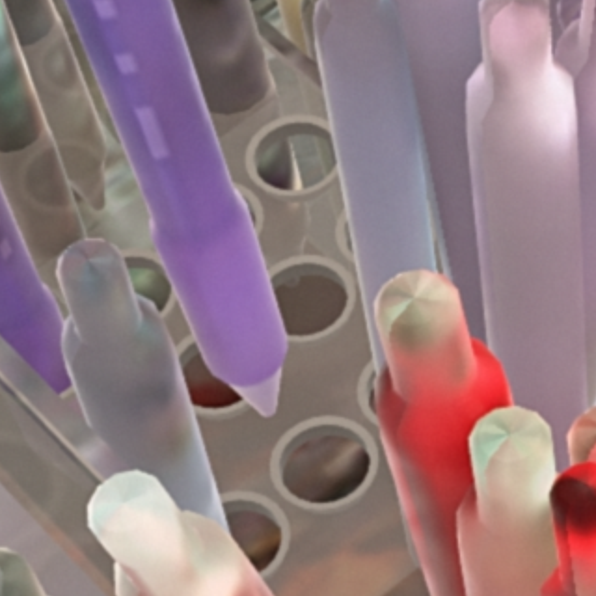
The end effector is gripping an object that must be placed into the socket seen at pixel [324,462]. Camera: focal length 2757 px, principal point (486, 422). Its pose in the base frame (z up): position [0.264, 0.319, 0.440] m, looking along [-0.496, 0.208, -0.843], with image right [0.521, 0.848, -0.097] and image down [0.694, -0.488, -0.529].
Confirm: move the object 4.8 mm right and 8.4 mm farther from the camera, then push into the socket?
Not yet. That move goes the wrong way. Move the object 4.8 mm right and 8.4 mm closer to the camera. Then guide it straight in.

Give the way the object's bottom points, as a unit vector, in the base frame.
[-0.02, 0.03, -1.00]

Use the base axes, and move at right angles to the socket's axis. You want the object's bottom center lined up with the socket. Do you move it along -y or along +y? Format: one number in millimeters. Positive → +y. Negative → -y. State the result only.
2.4

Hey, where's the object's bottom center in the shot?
(269, 413)

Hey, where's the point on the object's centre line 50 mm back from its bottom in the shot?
(187, 189)

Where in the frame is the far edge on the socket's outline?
(313, 425)

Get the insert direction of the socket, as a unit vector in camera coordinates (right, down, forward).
[0.10, 0.53, 0.84]

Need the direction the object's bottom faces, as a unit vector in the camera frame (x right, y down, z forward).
[0.11, 0.49, 0.86]

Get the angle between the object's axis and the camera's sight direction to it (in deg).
32 degrees

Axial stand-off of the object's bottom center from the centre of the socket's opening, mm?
1.4 mm

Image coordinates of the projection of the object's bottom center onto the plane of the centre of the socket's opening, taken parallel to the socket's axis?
(271, 419)

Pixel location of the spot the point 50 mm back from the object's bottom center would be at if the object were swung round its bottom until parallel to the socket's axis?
(195, 174)
